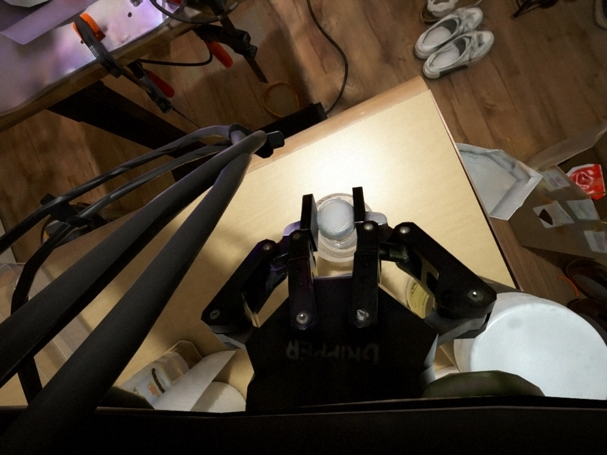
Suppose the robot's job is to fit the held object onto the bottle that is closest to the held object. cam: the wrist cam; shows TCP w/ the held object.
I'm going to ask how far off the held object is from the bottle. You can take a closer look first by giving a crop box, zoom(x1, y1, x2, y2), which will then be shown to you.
zoom(300, 170, 400, 270)
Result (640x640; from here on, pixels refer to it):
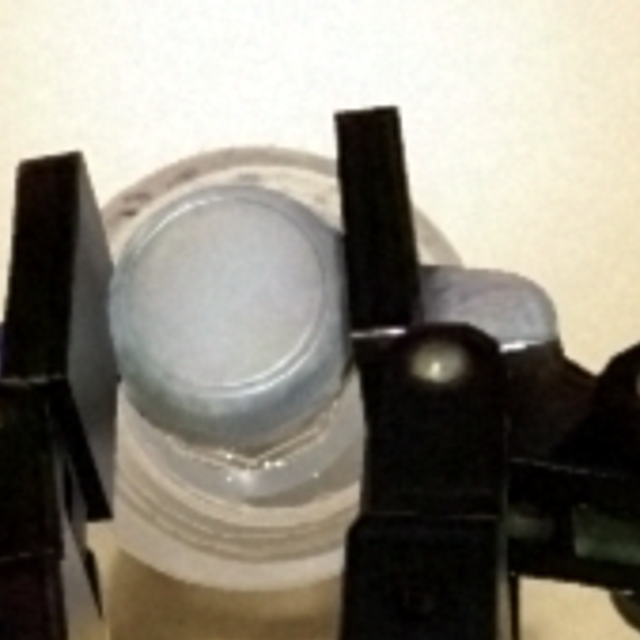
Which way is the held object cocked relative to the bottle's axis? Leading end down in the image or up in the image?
Down
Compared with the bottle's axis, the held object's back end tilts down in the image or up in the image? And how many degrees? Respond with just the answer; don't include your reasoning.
Up, 15.3 degrees
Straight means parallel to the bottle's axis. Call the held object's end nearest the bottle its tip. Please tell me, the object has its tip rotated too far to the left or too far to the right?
Too far to the right.
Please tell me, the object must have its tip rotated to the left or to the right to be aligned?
To the left.
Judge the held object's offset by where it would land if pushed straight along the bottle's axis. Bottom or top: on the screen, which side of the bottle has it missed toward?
top
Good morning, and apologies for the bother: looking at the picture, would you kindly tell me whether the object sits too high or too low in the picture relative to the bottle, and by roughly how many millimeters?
Too high, by 5.5 mm
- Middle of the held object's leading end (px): [236, 323]
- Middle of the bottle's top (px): [242, 370]
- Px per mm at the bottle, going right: 8.6
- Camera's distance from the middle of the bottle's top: 22.1 cm
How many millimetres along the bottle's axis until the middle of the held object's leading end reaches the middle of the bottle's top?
Unclear when looking along the axis: roughly 0 to 23 mm. A side view would settle it.
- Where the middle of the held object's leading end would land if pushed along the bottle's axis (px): [238, 323]
